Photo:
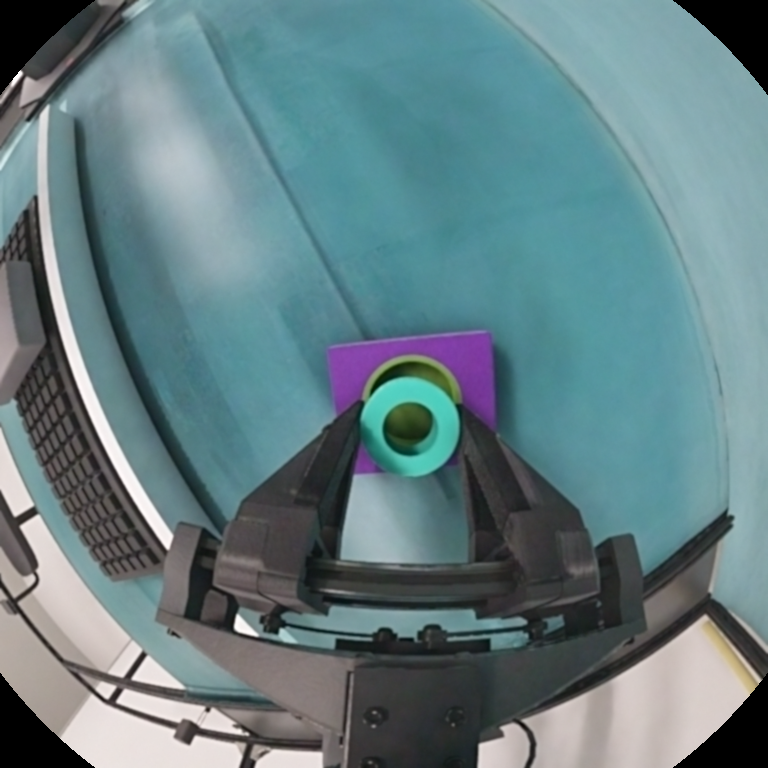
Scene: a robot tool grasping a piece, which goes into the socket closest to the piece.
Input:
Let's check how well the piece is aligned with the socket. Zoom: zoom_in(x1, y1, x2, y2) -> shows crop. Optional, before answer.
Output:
zoom_in(320, 330, 490, 500)
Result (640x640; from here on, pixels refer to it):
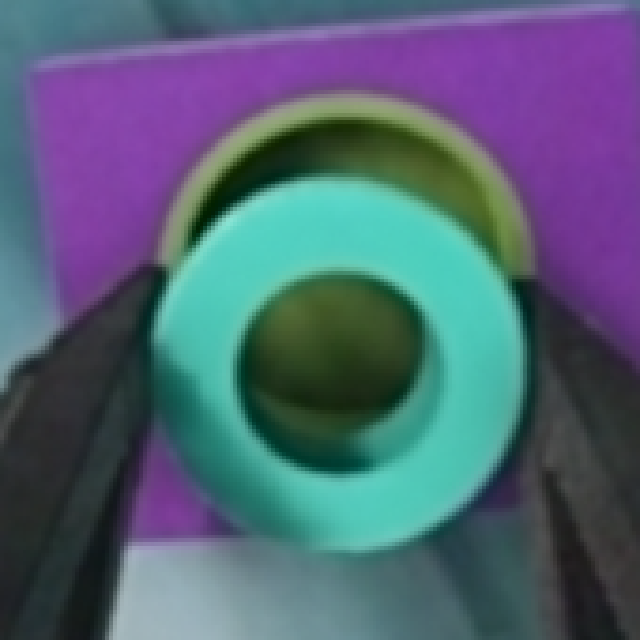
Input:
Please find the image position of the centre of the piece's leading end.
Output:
x=333, y=345
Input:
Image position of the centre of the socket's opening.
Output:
x=347, y=284
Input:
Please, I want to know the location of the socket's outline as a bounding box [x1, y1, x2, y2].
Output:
[179, 116, 512, 441]
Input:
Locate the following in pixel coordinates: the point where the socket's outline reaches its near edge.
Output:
x=324, y=117
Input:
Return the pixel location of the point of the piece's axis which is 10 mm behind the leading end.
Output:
x=336, y=360
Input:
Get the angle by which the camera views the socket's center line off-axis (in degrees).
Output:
14
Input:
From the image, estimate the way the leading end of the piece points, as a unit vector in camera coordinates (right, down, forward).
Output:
[0.04, -0.06, 1.00]
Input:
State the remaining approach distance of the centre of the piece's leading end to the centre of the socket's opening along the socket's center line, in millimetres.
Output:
Can't tell exactly from nearly end-on: about 2 to 19 mm. A look from the side would settle it.
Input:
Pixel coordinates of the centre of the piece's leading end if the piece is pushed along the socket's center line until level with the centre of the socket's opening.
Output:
x=331, y=332
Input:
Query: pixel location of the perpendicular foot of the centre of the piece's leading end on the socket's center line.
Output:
x=349, y=295
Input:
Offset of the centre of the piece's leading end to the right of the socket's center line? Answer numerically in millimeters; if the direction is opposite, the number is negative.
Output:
-3
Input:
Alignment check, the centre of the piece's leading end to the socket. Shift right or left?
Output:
right
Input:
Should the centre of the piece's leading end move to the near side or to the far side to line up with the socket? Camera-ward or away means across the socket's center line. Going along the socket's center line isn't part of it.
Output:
near side
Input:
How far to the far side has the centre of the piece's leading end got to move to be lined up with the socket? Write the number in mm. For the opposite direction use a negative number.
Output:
-6
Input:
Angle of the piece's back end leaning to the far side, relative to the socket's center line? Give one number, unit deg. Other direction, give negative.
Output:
-7
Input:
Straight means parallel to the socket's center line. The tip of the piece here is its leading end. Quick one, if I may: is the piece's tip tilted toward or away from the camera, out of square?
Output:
Away
